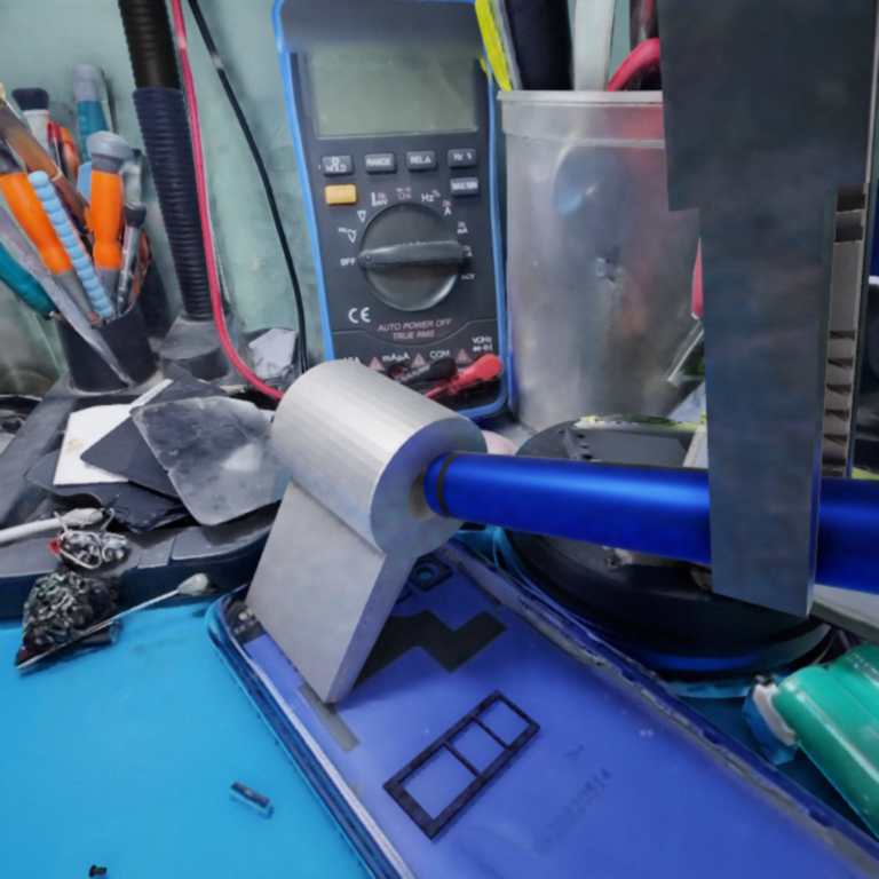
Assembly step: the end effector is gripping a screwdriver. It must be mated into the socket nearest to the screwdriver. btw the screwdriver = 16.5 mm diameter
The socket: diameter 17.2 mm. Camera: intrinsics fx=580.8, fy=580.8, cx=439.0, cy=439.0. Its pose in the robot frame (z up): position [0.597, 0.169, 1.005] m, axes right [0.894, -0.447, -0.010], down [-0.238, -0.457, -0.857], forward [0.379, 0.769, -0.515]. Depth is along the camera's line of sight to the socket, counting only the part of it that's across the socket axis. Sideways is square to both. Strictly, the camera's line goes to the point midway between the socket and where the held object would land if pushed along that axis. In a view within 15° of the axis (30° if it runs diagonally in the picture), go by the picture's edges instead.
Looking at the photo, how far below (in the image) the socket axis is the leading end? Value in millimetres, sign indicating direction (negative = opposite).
-3
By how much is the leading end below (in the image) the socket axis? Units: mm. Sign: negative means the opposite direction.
-3
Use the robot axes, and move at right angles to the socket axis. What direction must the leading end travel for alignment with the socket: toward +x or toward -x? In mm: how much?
-x, 1 mm
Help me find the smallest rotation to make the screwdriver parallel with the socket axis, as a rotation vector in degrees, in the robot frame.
[18, 5, -7]
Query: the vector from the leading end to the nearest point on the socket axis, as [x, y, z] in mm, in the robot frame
[-1.1, -0.3, -2.8]
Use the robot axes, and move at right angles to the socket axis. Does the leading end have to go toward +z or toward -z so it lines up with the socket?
-z
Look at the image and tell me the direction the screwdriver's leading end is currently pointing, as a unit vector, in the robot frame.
[-0.37, 0.87, -0.32]
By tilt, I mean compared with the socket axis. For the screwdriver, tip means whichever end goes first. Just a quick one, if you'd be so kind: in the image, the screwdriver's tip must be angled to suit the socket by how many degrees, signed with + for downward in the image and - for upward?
-18°
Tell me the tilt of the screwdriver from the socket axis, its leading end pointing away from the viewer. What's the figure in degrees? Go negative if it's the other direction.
+9
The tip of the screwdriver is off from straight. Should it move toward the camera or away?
toward
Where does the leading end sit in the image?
[442, 483]
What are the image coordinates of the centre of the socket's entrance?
[433, 490]
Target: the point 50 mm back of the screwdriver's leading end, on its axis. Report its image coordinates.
[633, 506]
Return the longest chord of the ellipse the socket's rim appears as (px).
68 px
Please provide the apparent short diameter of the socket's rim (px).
42 px
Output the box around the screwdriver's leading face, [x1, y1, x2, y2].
[419, 451, 464, 515]
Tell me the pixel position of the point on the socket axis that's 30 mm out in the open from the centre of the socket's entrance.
[523, 550]
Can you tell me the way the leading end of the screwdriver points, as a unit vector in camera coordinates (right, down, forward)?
[-0.71, -0.04, 0.70]
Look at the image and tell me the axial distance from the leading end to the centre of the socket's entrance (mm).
2 mm
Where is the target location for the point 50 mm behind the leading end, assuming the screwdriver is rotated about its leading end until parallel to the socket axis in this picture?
[615, 594]
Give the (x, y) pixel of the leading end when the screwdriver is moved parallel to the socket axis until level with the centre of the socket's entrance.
[437, 479]
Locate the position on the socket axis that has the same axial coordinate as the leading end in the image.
[439, 494]
